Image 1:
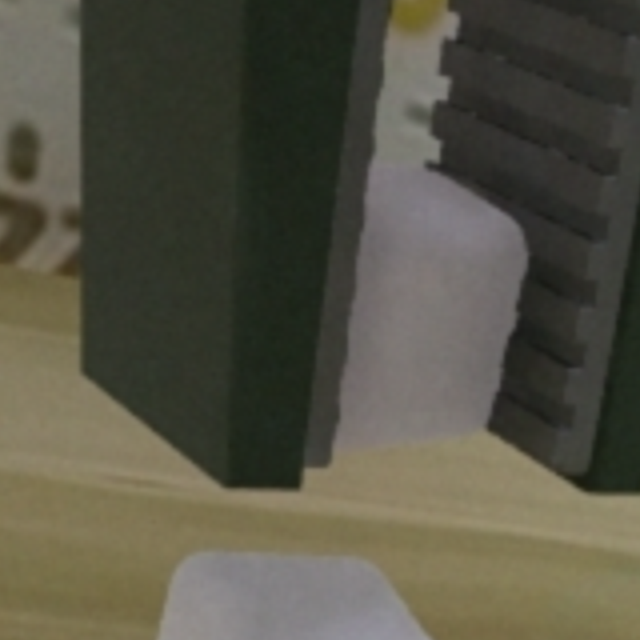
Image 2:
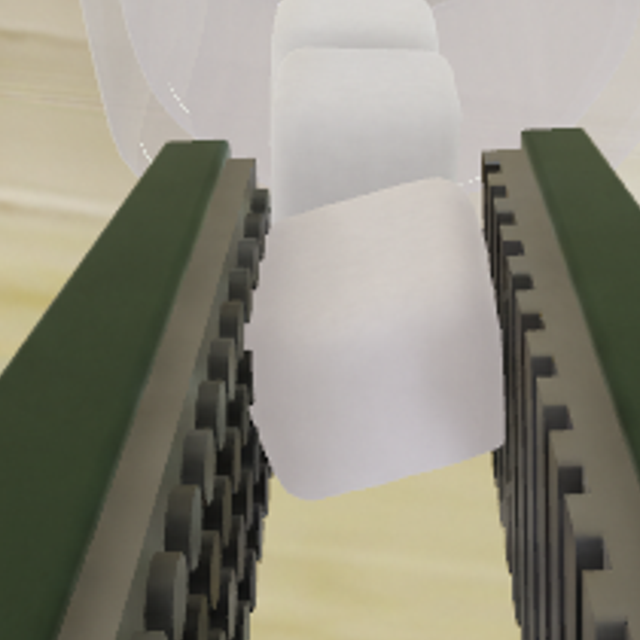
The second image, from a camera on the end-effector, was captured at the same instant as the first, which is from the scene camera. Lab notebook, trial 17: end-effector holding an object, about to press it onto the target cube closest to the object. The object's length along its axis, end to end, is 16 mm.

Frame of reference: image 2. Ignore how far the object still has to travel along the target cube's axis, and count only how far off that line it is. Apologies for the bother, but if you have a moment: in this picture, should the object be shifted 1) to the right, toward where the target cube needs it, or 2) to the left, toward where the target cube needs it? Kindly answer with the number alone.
2

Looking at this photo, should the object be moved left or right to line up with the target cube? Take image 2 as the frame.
It should be moved left.

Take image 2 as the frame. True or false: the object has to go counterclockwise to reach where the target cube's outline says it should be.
False.

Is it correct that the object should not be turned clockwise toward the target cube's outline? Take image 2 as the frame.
No

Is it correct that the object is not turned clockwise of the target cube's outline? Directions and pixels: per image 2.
Yes

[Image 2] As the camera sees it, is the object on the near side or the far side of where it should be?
the near side

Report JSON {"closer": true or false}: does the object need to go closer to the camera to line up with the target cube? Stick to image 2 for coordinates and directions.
{"closer": false}

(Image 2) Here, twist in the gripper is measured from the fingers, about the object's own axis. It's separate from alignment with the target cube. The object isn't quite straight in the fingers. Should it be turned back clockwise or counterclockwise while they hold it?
It should be turned back clockwise, 15.1 degrees.

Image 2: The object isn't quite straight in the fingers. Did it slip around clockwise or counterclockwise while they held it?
It slipped around counterclockwise, 15.1 degrees.
